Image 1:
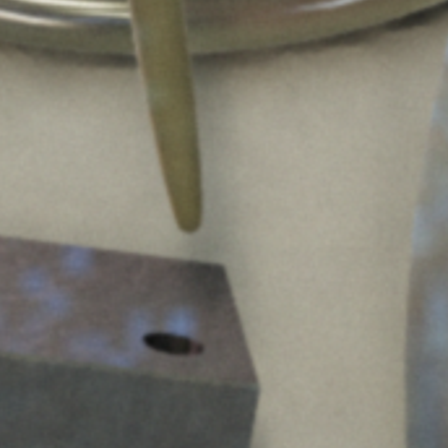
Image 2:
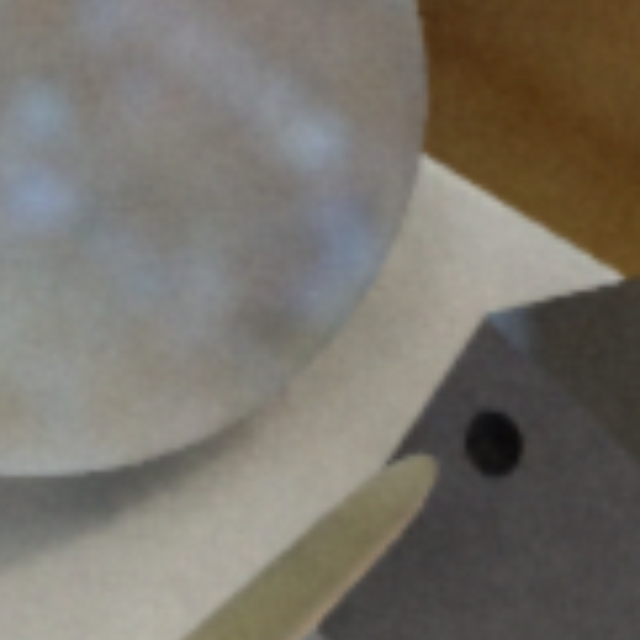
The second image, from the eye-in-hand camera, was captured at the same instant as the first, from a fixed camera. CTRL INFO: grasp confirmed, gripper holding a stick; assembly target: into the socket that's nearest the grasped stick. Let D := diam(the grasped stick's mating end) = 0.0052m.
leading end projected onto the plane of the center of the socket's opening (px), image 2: (497, 444)
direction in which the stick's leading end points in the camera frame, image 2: [0.09, -0.03, 1.00]
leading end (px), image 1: (190, 229)
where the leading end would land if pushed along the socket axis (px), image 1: (170, 344)
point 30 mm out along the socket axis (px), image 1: (223, 62)
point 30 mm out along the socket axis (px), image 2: (304, 501)
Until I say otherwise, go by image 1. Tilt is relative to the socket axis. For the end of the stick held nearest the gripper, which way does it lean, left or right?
left
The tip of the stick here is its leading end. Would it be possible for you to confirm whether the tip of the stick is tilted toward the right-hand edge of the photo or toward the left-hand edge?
It is tilted toward the right-hand edge.
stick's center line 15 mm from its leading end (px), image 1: (171, 106)
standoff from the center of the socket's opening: 12.4 mm
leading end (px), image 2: (423, 466)
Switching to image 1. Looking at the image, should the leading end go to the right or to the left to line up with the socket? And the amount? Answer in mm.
0.3 mm right
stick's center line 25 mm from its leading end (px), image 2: (372, 516)
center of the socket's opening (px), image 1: (173, 344)
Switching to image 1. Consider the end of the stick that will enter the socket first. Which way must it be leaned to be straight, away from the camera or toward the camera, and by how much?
Toward the camera, 19°
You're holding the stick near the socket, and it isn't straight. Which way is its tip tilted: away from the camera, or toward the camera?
away
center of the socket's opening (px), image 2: (493, 443)
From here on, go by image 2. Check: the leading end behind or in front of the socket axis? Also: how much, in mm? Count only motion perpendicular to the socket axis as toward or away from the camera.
0.4 mm in front
